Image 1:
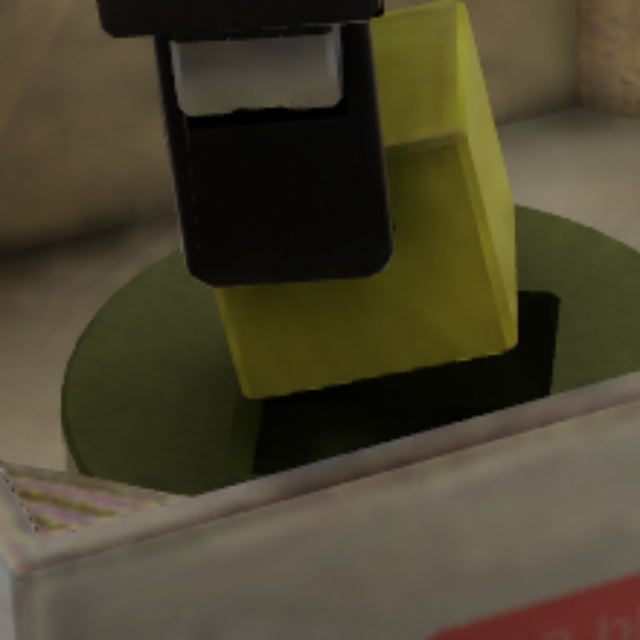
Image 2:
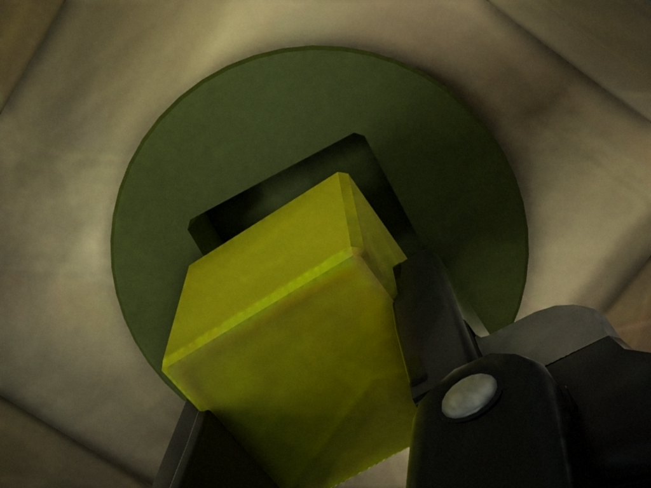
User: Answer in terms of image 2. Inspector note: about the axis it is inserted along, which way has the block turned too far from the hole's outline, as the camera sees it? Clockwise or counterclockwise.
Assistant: counterclockwise

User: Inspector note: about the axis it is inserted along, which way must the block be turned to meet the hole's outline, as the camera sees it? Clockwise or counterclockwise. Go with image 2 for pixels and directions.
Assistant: clockwise

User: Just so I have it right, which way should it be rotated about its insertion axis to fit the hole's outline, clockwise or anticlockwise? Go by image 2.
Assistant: Clockwise

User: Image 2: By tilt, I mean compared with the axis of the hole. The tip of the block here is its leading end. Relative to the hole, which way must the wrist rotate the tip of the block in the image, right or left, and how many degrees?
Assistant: Right, 3.7 degrees

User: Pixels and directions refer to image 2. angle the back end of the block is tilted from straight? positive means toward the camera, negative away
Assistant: -10.9°

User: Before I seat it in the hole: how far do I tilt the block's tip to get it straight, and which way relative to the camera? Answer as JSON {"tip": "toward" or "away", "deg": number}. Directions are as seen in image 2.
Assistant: {"tip": "away", "deg": 10.9}

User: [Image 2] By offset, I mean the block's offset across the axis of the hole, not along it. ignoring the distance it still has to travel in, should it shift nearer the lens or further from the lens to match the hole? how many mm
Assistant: nearer the lens, 1.6 mm

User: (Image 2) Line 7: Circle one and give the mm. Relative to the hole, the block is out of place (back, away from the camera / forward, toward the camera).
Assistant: Back, away from the camera, 1.6 mm
